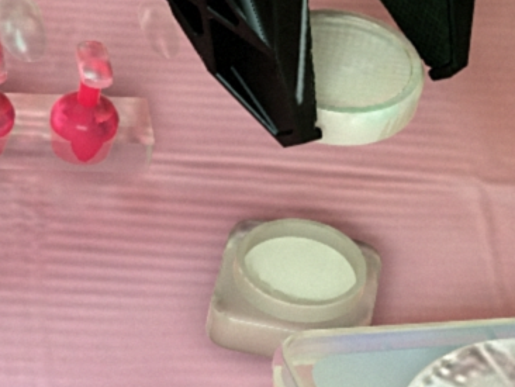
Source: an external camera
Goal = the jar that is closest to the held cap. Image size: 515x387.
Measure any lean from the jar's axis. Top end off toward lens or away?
toward

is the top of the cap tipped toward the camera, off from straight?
yes

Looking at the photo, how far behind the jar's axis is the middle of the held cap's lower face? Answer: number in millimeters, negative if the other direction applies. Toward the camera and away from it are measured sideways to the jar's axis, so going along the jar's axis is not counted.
-7.0

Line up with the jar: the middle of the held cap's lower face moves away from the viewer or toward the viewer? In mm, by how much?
7.0 mm away
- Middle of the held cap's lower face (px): (333, 89)
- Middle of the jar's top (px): (302, 261)
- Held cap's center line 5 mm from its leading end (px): (338, 67)
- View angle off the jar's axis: 50°
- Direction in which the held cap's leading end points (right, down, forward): [-0.11, 0.74, 0.67]
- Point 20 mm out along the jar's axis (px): (321, 179)
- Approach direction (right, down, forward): [-0.12, 0.75, 0.65]
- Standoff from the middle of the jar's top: 45.7 mm
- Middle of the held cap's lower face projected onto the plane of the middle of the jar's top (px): (290, 283)
